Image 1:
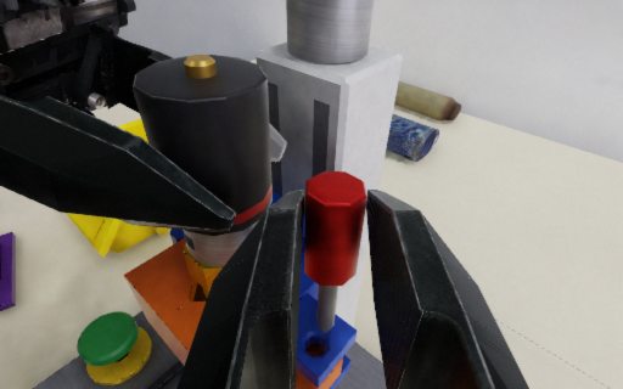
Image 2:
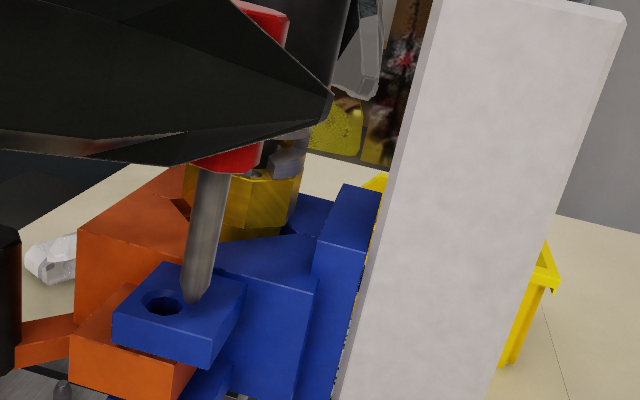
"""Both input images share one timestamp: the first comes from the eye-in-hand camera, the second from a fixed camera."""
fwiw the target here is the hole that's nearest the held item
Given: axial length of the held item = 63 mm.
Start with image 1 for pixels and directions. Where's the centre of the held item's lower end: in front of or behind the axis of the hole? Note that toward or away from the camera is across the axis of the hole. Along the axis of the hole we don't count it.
Behind
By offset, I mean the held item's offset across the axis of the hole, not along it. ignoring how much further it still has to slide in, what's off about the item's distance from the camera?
it's too far
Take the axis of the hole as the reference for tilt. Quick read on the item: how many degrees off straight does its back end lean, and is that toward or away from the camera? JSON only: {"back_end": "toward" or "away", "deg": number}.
{"back_end": "away", "deg": 3}
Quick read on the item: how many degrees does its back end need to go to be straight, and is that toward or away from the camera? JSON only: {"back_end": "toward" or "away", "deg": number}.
{"back_end": "toward", "deg": 3}
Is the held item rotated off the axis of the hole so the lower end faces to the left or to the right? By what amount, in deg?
0°
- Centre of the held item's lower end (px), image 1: (324, 330)
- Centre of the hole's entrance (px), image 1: (315, 344)
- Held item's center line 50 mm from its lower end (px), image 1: (332, 225)
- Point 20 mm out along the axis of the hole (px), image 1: (317, 312)
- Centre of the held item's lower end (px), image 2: (190, 302)
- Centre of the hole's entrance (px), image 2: (164, 302)
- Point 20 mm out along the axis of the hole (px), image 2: (174, 219)
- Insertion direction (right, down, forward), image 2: [-0.19, 0.91, 0.38]
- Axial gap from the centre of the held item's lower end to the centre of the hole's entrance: 1.2 mm
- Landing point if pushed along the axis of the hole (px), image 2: (190, 307)
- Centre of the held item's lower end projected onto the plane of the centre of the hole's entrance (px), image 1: (324, 331)
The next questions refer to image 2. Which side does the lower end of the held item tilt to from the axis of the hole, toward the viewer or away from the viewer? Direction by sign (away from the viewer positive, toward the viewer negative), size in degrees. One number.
-1
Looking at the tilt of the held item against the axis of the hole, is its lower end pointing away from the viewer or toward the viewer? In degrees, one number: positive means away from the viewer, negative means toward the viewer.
-1
